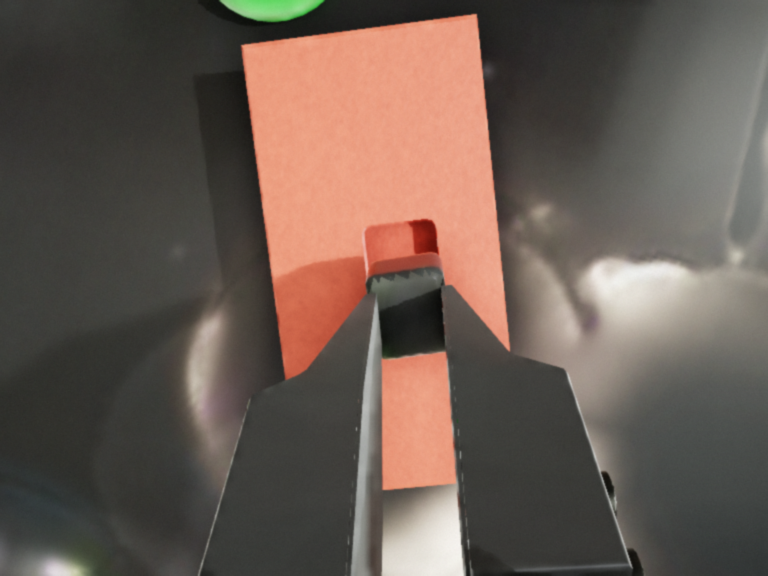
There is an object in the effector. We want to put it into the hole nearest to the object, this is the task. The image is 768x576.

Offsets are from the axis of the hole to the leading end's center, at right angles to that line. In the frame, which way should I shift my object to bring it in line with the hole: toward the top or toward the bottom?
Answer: top

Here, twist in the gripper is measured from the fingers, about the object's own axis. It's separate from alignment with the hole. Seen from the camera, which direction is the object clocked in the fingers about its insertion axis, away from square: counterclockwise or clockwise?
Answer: counterclockwise

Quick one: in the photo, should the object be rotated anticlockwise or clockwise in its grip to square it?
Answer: It should be rotated clockwise in its grip.

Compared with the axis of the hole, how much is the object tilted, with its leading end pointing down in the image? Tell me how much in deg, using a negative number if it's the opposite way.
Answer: -12

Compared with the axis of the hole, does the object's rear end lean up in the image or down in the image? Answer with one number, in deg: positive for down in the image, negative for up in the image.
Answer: 12
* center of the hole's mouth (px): [402, 264]
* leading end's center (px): [410, 294]
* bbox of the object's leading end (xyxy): [367, 248, 451, 337]
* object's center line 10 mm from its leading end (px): [409, 315]
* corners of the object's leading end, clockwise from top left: [367, 259], [439, 248], [451, 327], [381, 337]
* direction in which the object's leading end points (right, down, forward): [0.04, -0.31, 0.95]

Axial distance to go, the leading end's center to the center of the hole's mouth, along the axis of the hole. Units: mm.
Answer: Hard to tell from nearly end-on: roughly 12 to 27 mm. A look from the side would help.
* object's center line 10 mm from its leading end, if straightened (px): [409, 301]
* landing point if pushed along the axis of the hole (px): [411, 283]
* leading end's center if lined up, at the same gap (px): [400, 272]
